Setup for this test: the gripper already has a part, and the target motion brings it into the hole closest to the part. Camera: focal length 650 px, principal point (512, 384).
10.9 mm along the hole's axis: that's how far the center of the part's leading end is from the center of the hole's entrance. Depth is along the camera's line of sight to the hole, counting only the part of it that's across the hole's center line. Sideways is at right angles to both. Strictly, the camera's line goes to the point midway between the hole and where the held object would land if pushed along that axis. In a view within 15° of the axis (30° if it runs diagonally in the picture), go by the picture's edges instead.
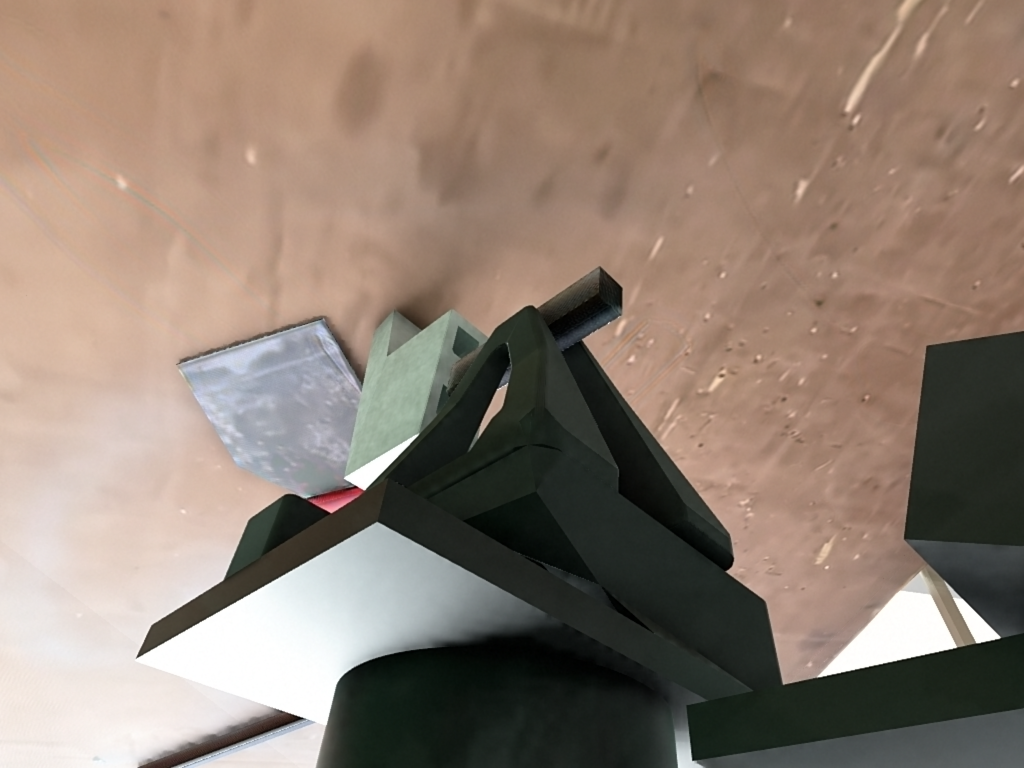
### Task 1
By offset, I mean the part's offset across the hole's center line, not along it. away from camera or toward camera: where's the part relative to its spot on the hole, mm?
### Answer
toward camera, 4.0 mm
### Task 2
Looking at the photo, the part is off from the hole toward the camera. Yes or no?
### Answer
Yes
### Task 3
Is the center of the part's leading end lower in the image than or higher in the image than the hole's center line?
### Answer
higher
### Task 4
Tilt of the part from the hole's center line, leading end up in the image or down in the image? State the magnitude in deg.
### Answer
0 deg
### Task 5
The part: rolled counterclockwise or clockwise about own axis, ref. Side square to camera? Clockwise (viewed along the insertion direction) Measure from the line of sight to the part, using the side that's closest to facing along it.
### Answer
counterclockwise
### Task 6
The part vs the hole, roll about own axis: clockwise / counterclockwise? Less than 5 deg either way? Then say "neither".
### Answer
neither
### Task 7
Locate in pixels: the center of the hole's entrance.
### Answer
(451, 407)
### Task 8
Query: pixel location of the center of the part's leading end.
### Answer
(460, 387)
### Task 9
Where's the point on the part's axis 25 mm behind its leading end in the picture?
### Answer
(519, 350)
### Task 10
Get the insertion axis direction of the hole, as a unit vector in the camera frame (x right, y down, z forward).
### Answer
[-0.70, 0.42, 0.57]
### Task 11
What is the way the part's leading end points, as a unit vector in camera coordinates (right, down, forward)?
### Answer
[-0.70, 0.40, 0.59]
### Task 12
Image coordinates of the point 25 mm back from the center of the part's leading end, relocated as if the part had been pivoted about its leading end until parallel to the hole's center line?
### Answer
(519, 349)
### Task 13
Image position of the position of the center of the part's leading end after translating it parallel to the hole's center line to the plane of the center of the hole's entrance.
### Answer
(437, 401)
